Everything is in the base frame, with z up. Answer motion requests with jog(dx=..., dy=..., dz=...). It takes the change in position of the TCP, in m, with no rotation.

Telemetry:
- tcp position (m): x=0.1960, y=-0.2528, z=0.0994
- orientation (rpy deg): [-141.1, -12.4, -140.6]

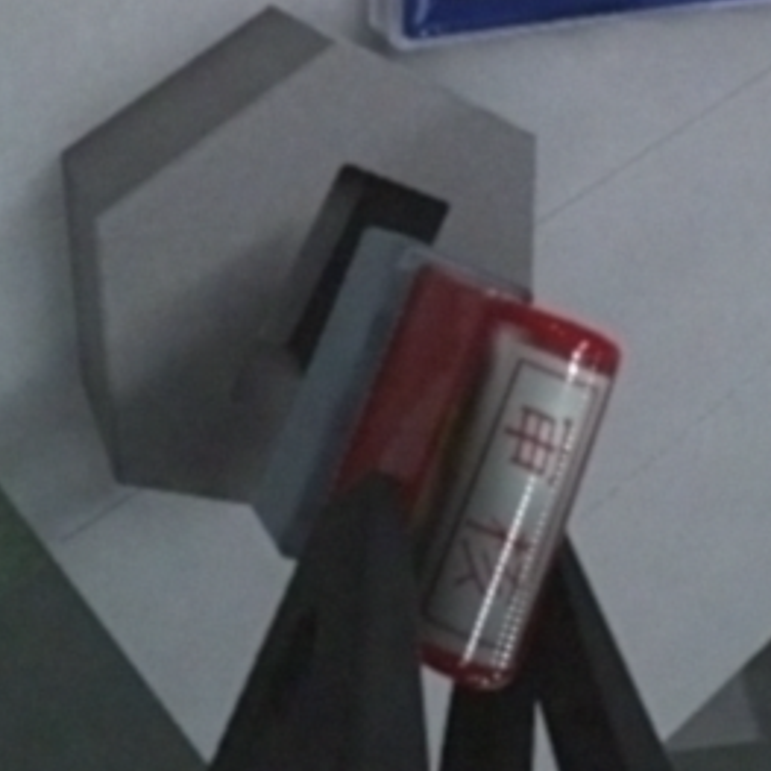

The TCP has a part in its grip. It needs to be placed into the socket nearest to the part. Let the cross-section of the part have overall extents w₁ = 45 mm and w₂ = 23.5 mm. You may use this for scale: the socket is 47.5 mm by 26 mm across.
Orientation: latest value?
[-141.1, -12.4, -140.6]
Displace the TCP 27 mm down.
jog(dx=0.0000, dy=0.0000, dz=-0.0270)
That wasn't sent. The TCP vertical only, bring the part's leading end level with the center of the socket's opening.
jog(dx=0.0000, dy=0.0000, dz=-0.0301)
